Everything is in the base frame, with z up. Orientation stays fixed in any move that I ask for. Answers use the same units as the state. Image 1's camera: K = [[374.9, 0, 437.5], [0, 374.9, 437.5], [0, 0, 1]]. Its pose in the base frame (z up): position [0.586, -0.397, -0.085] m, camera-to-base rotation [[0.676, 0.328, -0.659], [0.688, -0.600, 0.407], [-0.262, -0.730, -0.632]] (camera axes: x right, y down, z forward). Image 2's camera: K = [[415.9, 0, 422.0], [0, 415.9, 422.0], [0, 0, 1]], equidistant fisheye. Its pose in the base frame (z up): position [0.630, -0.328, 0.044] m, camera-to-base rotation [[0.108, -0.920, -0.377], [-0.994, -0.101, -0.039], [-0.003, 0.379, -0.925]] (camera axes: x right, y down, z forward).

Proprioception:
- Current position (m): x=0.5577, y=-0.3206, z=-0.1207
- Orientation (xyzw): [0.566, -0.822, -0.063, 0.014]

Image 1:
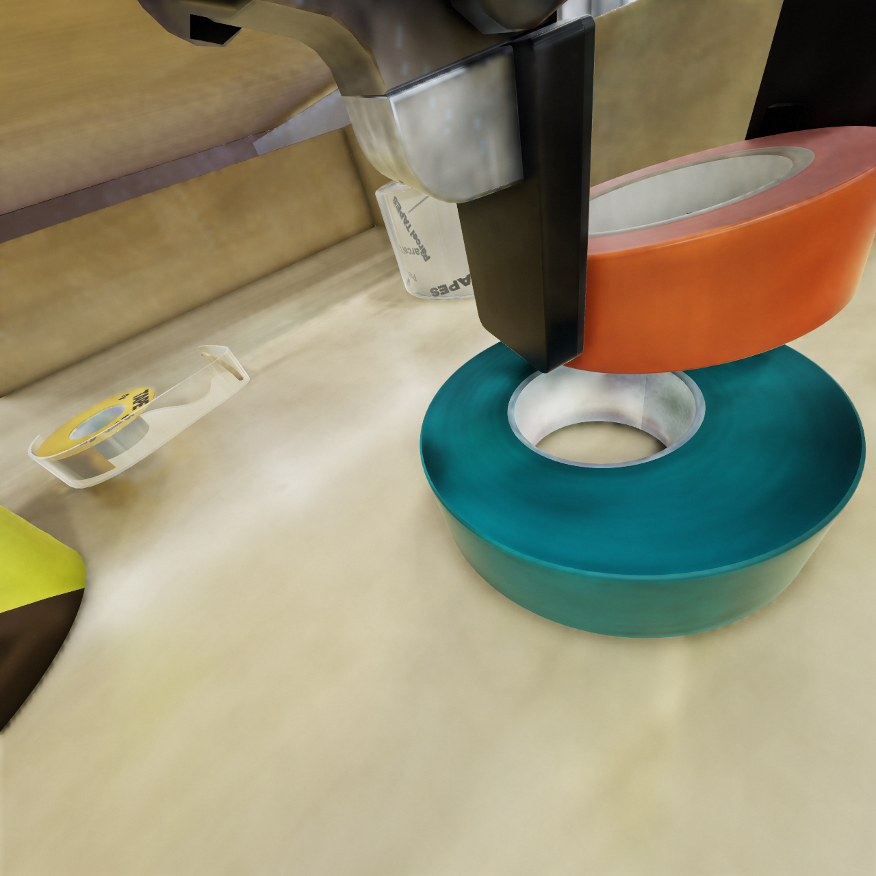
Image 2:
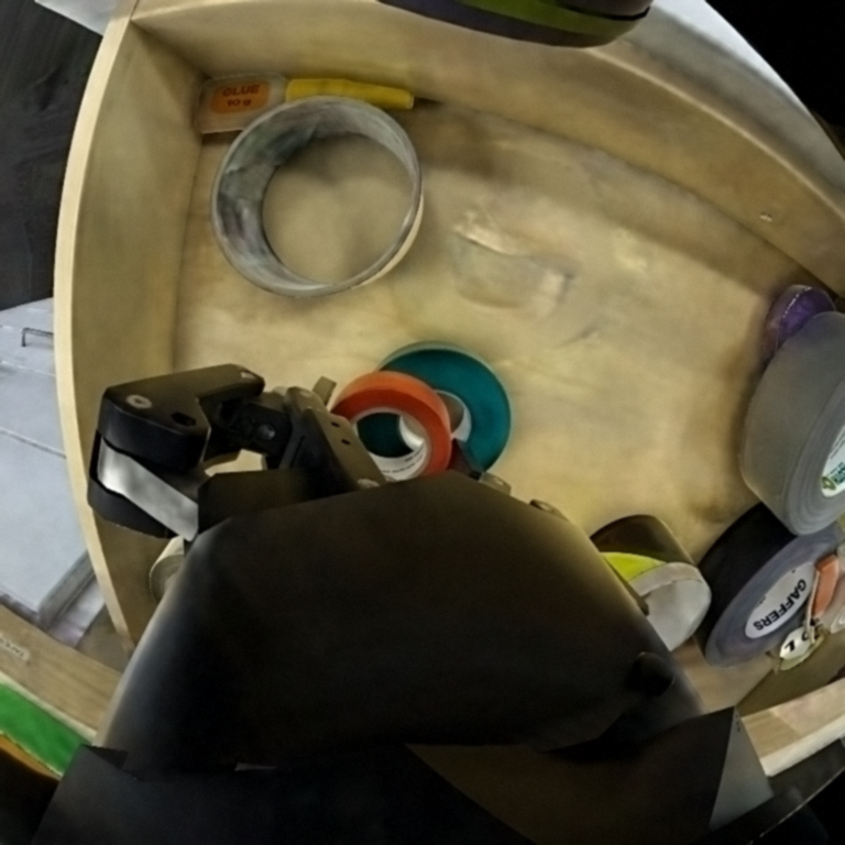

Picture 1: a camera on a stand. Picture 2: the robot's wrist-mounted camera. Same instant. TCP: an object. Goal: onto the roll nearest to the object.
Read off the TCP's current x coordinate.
0.5577
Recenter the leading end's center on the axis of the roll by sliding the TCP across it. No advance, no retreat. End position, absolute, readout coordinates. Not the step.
x=0.5557, y=-0.3409, z=-0.1207
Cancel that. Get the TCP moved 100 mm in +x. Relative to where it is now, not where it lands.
x=0.1000, y=0.0000, z=0.0000
